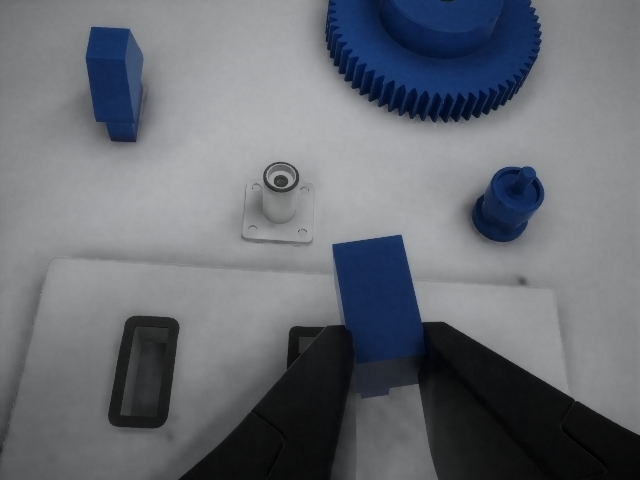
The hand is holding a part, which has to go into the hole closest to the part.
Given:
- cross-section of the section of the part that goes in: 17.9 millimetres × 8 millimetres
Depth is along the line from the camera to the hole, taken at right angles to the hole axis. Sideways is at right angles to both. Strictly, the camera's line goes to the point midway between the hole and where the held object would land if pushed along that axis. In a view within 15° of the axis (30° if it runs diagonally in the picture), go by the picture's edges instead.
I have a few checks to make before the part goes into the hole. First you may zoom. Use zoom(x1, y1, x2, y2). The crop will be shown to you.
zoom(260, 260, 470, 470)
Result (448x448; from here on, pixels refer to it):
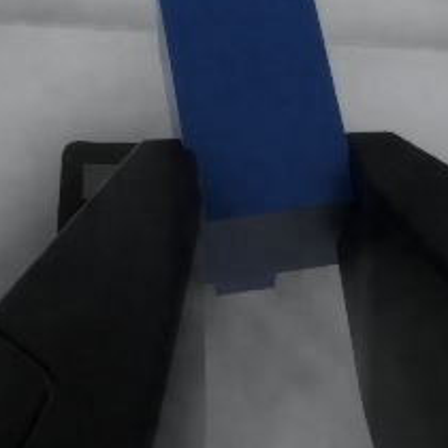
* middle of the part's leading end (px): (241, 194)
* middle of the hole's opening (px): (128, 252)
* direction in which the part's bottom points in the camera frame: [0.04, 0.47, 0.88]
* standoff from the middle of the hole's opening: 13.3 mm
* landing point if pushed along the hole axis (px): (221, 237)
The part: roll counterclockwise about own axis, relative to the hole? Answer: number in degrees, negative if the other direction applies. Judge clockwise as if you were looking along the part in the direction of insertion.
+8
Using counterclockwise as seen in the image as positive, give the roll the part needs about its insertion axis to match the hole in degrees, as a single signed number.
-8
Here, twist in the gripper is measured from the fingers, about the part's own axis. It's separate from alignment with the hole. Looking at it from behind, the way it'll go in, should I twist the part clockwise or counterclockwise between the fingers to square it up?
clockwise
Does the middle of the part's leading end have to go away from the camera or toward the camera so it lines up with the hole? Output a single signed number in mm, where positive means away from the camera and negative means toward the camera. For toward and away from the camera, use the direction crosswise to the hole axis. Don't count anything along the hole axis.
-5.2
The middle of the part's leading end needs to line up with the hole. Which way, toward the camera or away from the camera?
toward
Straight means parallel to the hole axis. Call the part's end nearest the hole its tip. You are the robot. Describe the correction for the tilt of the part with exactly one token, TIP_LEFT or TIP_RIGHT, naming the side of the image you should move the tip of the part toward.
TIP_LEFT
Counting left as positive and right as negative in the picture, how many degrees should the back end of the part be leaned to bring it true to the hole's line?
-7°
